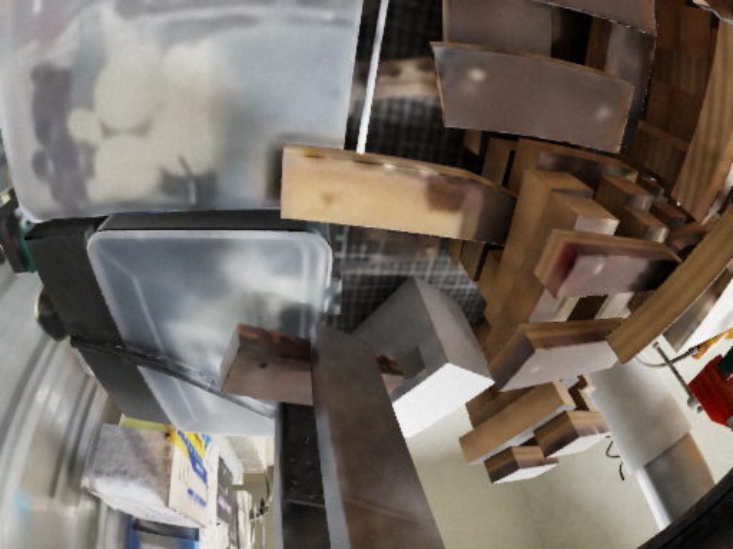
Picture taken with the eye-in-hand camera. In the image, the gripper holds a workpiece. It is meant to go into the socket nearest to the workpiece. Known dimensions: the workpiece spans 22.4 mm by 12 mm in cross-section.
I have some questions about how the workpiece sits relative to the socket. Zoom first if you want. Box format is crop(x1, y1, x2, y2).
crop(190, 210, 480, 500)
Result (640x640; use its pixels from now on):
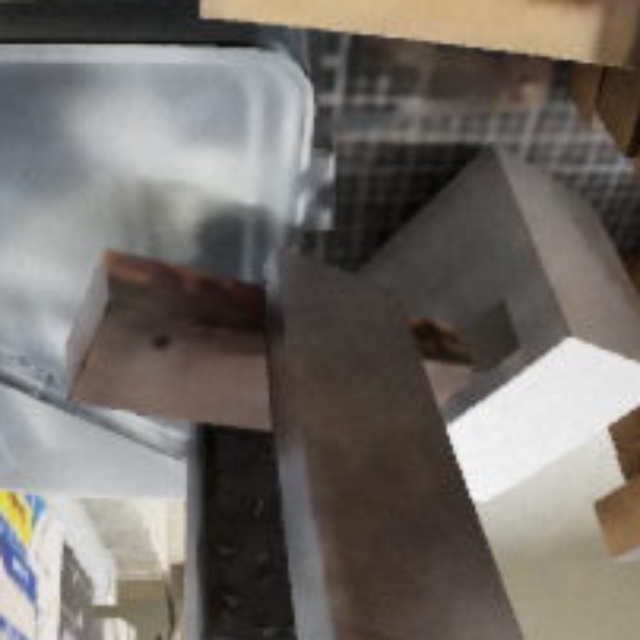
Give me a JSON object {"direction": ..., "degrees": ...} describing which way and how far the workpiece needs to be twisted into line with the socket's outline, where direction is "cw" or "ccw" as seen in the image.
{"direction": "cw", "degrees": 11}
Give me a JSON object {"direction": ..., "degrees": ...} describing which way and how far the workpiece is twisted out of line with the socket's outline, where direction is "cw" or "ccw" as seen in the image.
{"direction": "ccw", "degrees": 11}
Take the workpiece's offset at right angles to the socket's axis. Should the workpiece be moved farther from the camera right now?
Yes
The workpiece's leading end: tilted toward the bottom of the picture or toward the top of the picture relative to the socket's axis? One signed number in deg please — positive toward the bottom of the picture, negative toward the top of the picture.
-8
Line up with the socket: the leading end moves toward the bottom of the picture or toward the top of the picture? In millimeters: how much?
8.6 mm up
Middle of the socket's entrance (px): [472, 353]
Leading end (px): [431, 384]
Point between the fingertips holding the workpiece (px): [290, 344]
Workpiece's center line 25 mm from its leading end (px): [321, 369]
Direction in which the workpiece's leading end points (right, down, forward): [0.79, 0.29, 0.54]
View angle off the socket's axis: 48°
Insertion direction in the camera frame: [0.77, 0.42, 0.49]
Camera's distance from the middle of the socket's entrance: 15.6 cm
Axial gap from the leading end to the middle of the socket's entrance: 13.7 mm
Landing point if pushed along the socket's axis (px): [480, 398]
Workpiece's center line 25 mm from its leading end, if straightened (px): [324, 351]
